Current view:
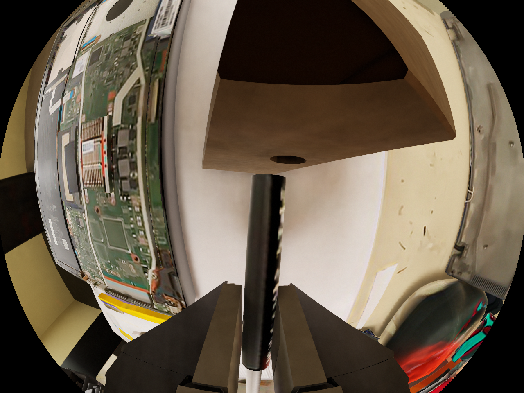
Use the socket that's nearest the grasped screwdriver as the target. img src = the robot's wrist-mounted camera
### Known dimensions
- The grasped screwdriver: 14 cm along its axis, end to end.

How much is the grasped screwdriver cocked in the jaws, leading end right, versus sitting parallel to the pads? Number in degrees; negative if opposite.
1
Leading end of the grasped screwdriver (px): (269, 176)
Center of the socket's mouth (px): (288, 160)
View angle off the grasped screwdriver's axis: 84°
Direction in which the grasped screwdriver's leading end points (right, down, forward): [0.06, -1.00, -0.02]
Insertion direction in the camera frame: [0.06, -1.00, 0.00]
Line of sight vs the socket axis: 78°
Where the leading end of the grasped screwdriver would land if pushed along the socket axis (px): (270, 158)
